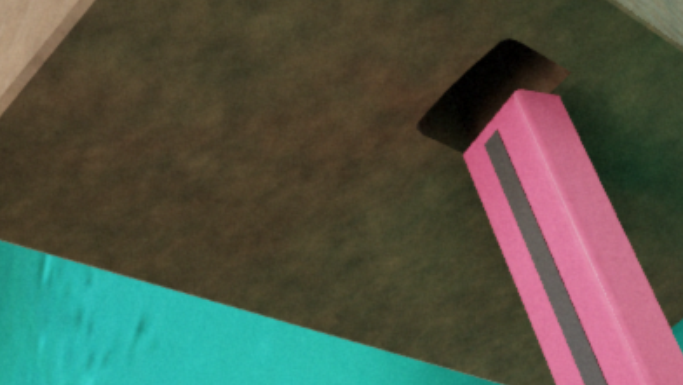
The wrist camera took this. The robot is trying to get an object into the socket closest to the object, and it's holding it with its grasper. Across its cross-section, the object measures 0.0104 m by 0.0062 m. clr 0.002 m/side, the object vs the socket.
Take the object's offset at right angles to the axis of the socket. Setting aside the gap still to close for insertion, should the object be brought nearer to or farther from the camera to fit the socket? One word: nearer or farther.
nearer

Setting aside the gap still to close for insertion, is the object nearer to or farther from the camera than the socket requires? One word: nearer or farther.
farther

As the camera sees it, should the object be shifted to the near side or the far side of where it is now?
the near side

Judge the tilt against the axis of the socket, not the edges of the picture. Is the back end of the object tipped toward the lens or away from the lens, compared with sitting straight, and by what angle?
Away from the lens, 8°

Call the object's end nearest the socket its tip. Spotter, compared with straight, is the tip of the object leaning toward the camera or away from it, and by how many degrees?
Toward the camera, 8°

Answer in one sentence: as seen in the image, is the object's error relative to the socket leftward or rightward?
Its error is rightward.

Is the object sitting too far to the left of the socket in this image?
No

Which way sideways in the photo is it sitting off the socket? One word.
right

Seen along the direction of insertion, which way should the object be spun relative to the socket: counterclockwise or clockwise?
It should be spun clockwise.

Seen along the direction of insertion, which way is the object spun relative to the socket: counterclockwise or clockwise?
It's spun counterclockwise.
